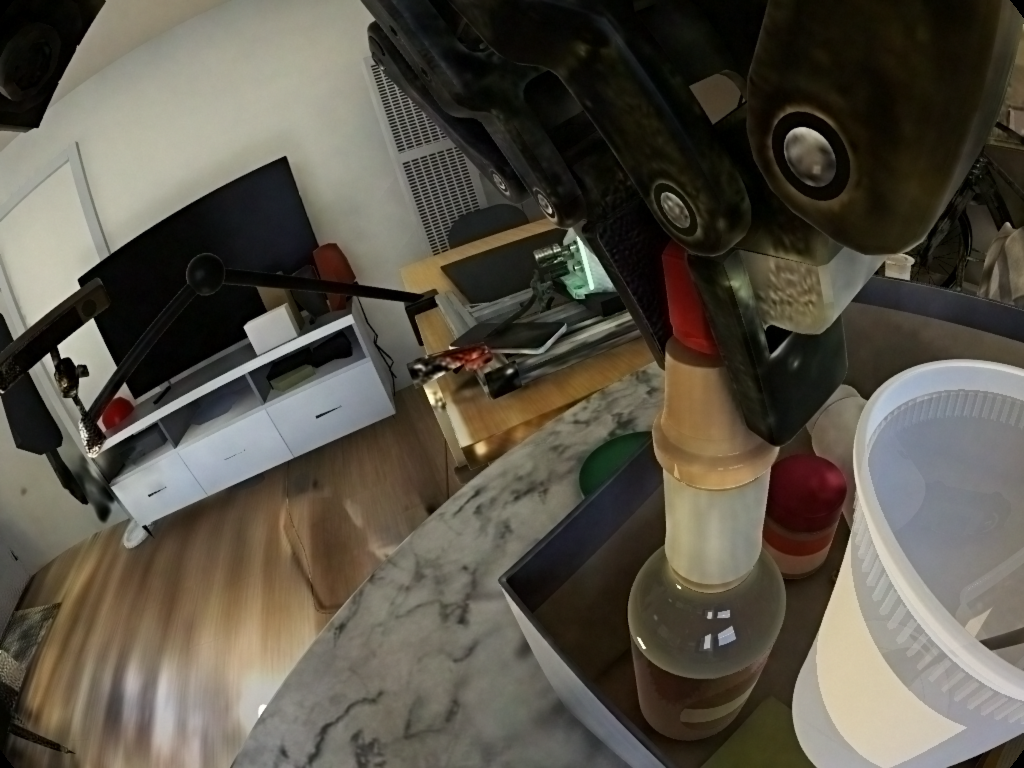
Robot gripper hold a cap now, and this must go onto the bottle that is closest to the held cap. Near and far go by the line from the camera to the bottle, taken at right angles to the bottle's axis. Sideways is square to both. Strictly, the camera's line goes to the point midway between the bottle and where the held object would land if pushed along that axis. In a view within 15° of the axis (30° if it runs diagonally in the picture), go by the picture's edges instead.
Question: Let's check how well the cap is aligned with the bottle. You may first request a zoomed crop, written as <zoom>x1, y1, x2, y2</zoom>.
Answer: <zoom>640, 220, 860, 440</zoom>
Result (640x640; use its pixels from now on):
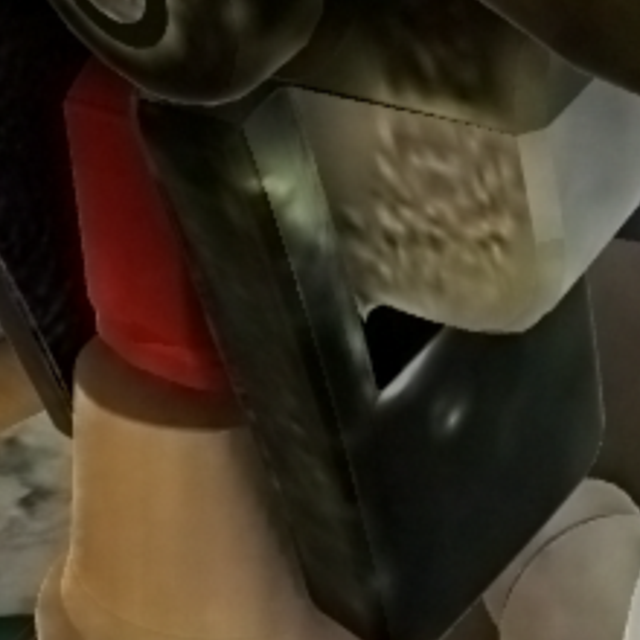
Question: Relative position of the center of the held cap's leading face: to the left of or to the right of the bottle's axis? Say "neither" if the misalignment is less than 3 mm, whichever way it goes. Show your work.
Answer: Bottom at (281, 304), bottle at (214, 355)
Gap along the axis ≈ 1.9 mm
Pushed straight on, it lands at (283, 332)
Its miss has a component of 70.1 px to the right
Scale that way ≈ 15.83 px/mm
Offset = 70.1 / 15.83 = 4.4 mm
Answer: right
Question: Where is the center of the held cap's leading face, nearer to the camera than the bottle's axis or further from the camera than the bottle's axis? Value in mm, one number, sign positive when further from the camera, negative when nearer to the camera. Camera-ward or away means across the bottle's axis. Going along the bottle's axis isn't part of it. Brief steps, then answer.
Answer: Bottom at (281, 304), bottle at (214, 355)
Gap along the axis ≈ 1.9 mm
Pushed straight on, it lands at (283, 332)
Its miss has a component of 20.4 px further from the camera
Scale that way ≈ 7.37 px/mm
Offset = 20.4 / 7.37 = 2.8 mm
Answer: +2.8
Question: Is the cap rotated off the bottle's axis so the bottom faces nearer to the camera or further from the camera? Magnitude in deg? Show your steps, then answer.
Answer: Bottom at (281, 304)
10 mm back along its center line: (273, 147)
If it were straight, that would be at (270, 148)
The difference has a component of 0.5 px further from the camera
At about 5.4 px/mm, that's 0.5 / 5.4 = 0.1 mm
Its tail end leans asin(0.1 / 10) = 1° that way, so its bottom points nearer to the camera
Answer: nearer, 1 deg
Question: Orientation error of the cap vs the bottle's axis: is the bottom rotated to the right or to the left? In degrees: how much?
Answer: left, 1 deg
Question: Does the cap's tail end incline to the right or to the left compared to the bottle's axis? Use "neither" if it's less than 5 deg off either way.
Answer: neither
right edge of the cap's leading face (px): (468, 301)
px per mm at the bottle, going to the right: 16.1
